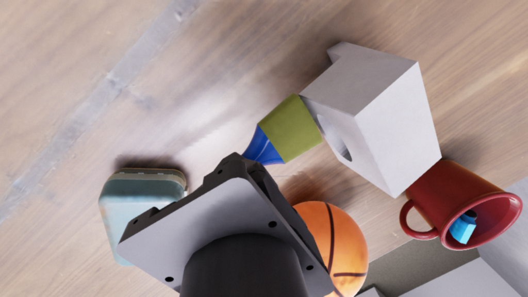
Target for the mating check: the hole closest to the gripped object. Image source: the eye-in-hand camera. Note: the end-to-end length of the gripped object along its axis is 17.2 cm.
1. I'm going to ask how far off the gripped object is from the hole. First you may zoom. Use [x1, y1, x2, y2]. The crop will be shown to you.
[210, 30, 390, 210]
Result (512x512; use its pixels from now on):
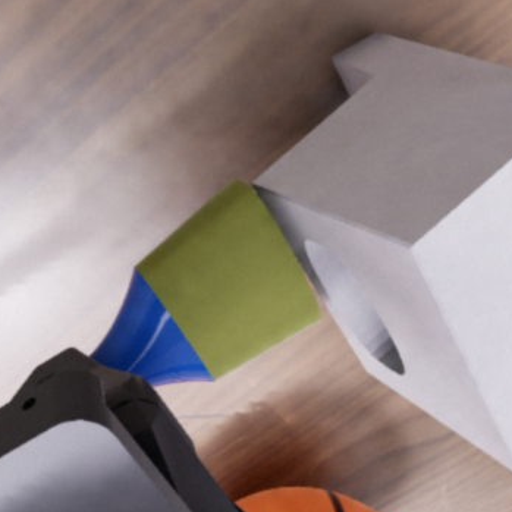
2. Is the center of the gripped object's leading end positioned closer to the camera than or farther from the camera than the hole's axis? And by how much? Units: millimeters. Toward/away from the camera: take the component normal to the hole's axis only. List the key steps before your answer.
Leading end at (278, 253), hole at (355, 310)
Gap along the axis ≈ 4.5 mm
Pushed straight in, it lands at (289, 243)
Its miss has a component of 3.2 px farther from the camera
Scale that way ≈ 0.9 px/mm
Offset = 3.2 / 0.9 = 3.6 mm
So: Farther, 3.6 mm
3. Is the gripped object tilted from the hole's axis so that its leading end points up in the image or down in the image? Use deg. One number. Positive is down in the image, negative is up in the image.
5
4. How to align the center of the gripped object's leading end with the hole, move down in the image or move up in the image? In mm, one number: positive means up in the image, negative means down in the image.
-27.9
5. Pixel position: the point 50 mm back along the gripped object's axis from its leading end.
(145, 350)
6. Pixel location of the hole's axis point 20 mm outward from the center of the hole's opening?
(304, 355)
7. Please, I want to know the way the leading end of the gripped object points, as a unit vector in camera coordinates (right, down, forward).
[0.81, -0.59, 0.01]
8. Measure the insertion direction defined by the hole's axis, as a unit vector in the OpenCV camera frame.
[0.76, -0.66, 0.01]
